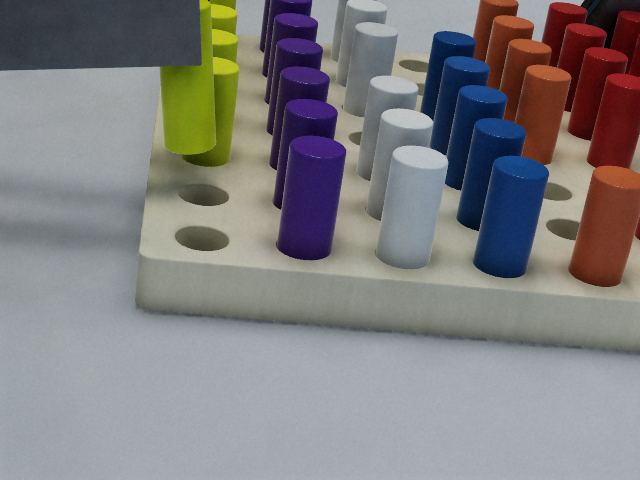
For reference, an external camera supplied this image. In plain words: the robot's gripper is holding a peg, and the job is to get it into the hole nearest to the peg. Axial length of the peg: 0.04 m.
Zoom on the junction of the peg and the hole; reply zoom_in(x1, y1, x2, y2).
zoom_in(70, 20, 270, 220)
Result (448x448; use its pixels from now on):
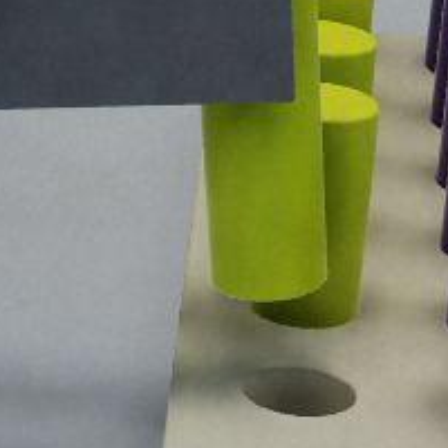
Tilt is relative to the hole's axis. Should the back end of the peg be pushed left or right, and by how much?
Right, 7°
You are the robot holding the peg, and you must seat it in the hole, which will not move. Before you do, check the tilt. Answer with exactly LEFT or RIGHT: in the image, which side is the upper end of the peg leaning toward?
LEFT
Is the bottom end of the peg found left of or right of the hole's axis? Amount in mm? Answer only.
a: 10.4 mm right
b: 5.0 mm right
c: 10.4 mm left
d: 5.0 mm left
d
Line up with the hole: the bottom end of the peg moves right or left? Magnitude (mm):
5.0 mm right
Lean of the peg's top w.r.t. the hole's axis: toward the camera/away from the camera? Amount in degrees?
1° toward
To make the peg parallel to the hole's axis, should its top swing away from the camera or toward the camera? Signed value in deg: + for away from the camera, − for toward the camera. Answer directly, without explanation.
1
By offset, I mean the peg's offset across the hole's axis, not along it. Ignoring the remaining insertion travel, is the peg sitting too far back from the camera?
Yes.
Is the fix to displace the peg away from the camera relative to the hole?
No
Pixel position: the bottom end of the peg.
(269, 279)
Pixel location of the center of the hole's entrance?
(299, 390)
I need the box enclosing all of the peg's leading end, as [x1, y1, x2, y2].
[211, 257, 327, 303]
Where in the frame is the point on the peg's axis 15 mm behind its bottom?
(263, 165)
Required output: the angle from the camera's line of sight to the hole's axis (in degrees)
65
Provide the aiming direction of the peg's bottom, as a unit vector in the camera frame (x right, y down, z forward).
[0.00, 0.89, 0.46]
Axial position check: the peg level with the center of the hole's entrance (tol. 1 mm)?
No
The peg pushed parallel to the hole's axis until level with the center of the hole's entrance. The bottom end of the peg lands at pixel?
(261, 366)
